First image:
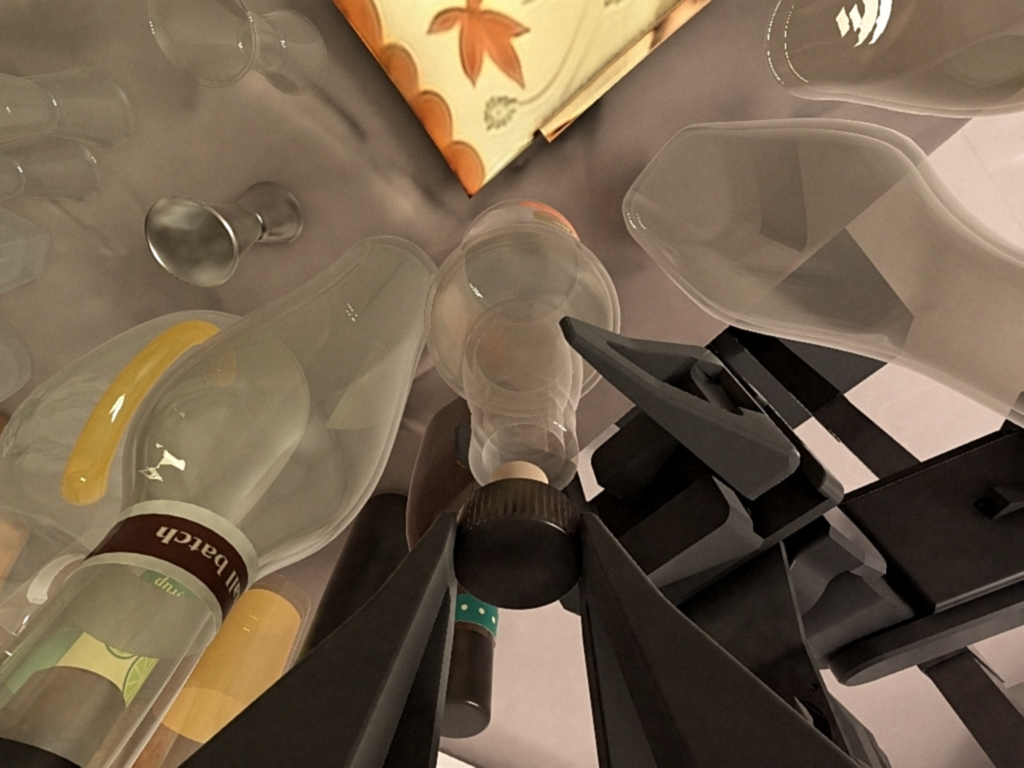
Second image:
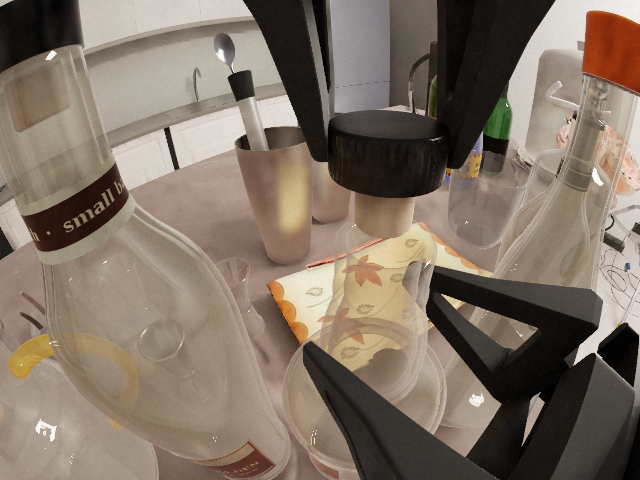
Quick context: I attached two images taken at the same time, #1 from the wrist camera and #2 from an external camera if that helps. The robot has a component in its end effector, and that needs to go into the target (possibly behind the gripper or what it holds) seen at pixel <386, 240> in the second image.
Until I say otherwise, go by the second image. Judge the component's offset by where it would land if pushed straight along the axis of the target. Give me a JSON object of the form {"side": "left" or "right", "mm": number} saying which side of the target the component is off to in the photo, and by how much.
{"side": "left", "mm": 1.4}
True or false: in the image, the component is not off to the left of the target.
False
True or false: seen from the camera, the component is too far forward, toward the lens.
True
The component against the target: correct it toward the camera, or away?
away
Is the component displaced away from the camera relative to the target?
No
